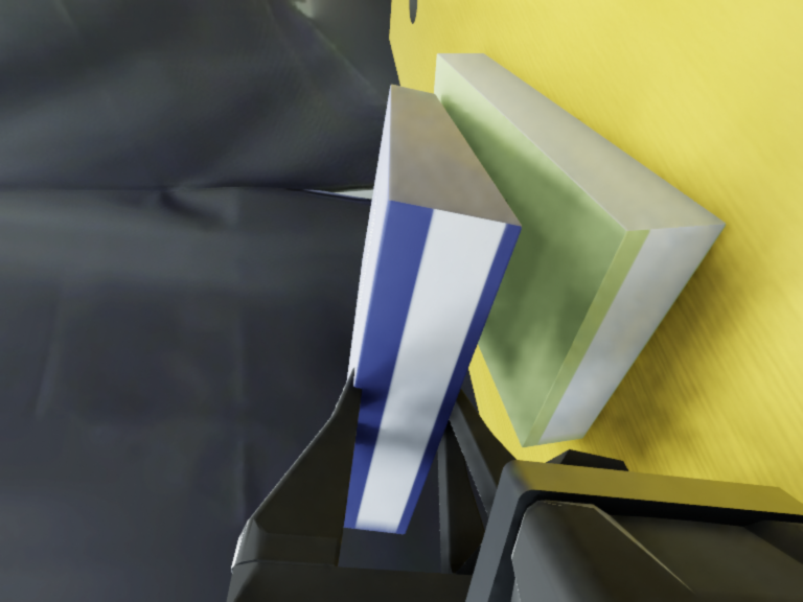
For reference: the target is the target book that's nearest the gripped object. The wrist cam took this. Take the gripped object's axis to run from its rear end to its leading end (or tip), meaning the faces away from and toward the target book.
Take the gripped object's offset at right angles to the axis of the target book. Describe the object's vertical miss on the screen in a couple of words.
Too far down
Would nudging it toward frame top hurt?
No
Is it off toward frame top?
No
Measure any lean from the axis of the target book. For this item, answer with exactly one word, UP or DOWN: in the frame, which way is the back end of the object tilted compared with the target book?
UP
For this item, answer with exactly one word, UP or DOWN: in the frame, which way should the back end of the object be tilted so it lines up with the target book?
DOWN
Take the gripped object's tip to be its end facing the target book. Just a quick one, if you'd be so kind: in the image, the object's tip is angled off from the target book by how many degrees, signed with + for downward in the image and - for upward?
+14°
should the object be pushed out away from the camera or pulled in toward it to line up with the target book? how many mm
pushed out away from the camera, 29.8 mm
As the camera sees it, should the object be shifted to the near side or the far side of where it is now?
the far side
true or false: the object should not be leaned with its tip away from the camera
false
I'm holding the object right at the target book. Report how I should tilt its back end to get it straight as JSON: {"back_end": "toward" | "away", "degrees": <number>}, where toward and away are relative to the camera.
{"back_end": "toward", "degrees": 4}
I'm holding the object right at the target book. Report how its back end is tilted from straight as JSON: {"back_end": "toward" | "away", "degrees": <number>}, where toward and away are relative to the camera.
{"back_end": "away", "degrees": 4}
